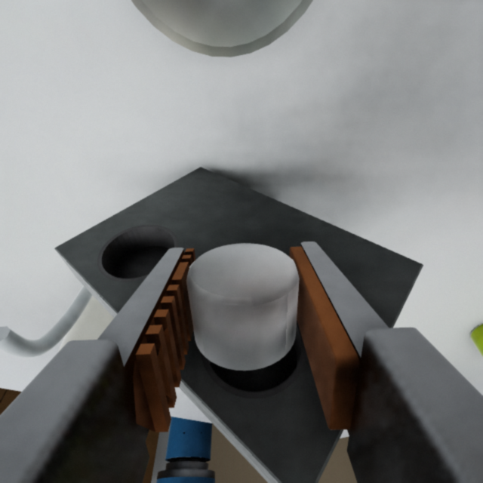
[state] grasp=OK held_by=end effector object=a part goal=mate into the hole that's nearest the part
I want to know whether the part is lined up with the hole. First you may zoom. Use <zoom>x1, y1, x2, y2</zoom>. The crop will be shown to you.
<zoom>150, 210, 370, 430</zoom>
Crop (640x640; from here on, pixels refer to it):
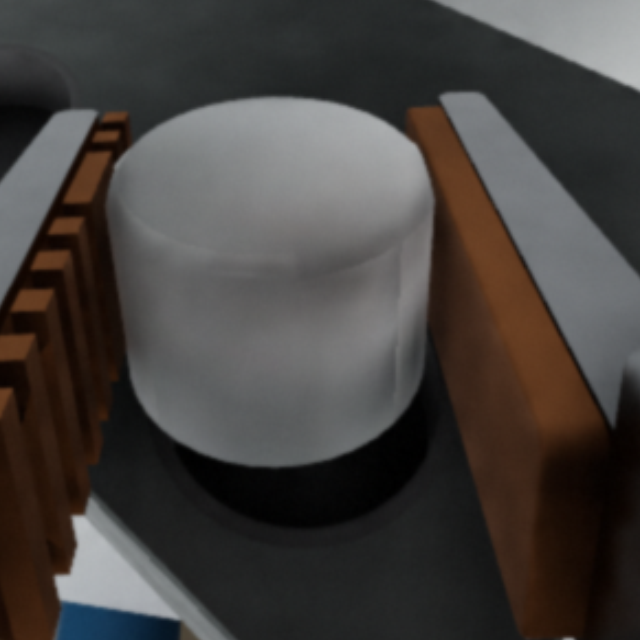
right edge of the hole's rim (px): (439, 373)
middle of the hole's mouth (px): (299, 376)
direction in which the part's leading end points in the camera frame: [0.04, 0.90, 0.43]
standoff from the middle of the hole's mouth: 0.81 cm
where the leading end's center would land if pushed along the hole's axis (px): (278, 382)
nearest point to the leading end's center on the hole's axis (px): (299, 335)
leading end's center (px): (276, 341)
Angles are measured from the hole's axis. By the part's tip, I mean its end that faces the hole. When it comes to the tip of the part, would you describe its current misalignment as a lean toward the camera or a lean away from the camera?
Toward
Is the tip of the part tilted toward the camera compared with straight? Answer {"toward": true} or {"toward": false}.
{"toward": true}
